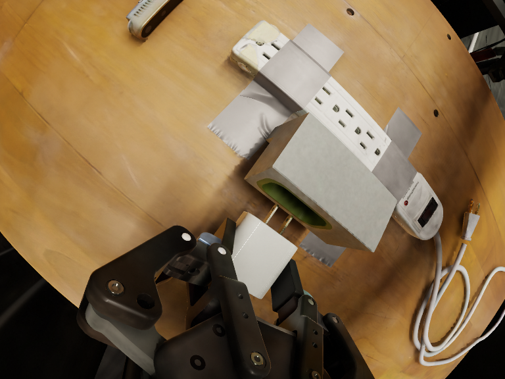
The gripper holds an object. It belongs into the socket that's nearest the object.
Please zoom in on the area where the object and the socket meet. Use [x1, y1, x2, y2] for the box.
[190, 140, 340, 290]
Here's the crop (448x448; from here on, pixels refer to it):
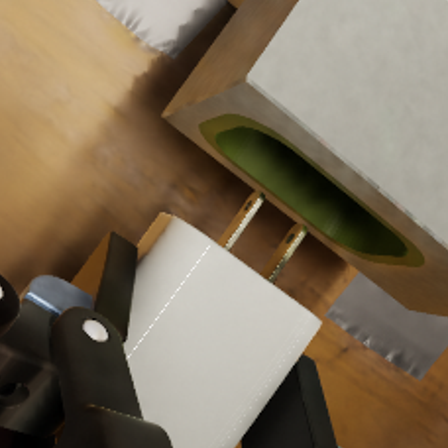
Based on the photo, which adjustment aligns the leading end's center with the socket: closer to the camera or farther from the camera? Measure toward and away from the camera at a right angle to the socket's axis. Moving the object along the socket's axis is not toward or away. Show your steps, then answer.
Leading end at (282, 208), socket at (310, 195)
Gap along the axis ≈ 3.6 mm
Pushed straight in, it lands at (290, 195)
Its miss has a component of 10.7 px farther from the camera
Scale that way ≈ 1.23 px/mm
Offset = 10.7 / 1.23 = 8.7 mm
Answer: Closer
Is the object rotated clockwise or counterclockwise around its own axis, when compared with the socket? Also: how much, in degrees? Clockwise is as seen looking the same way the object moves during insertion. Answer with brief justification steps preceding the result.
Across its leading end, its midline runs from (258, 190) to (305, 226)
Matched to the socket, that would run from (258, 190) to (305, 226)
So it's rolled about 0°
Answer: 0°
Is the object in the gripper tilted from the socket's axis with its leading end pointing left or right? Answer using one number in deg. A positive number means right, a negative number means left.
2
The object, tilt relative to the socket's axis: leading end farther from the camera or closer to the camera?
Closer
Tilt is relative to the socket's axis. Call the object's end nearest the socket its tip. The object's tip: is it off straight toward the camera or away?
Toward, by 5°.
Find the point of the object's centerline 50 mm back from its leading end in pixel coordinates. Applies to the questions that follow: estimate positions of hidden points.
(153, 391)
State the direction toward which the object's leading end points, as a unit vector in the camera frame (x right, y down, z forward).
[0.58, -0.80, 0.16]
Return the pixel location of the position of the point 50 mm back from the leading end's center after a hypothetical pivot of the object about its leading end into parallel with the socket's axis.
(157, 395)
